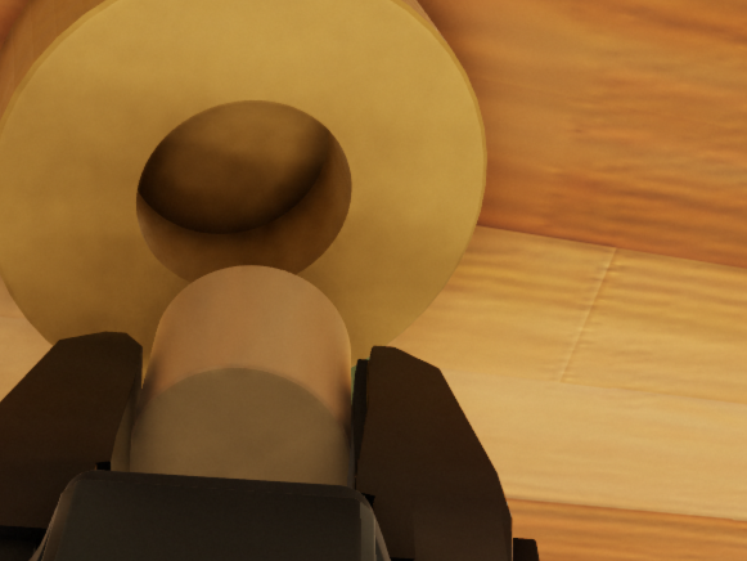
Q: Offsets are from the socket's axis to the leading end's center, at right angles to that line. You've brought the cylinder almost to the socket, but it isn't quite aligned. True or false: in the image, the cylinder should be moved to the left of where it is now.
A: False
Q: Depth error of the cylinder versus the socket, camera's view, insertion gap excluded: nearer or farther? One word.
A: farther
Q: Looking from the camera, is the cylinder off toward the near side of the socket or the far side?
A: Far side
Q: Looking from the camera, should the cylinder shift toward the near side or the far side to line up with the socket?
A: Near side
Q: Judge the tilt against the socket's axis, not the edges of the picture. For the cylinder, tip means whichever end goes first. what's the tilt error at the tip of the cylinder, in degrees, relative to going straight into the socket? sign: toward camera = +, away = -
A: -9.1°
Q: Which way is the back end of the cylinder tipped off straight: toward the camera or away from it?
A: The back end is tipped toward the camera.
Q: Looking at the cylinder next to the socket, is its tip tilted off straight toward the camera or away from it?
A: Its tip is tilted off away from the camera.
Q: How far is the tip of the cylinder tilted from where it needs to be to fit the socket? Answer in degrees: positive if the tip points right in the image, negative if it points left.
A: +10.6°
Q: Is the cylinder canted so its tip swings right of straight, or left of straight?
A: Right
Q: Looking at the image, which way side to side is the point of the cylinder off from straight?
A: Right
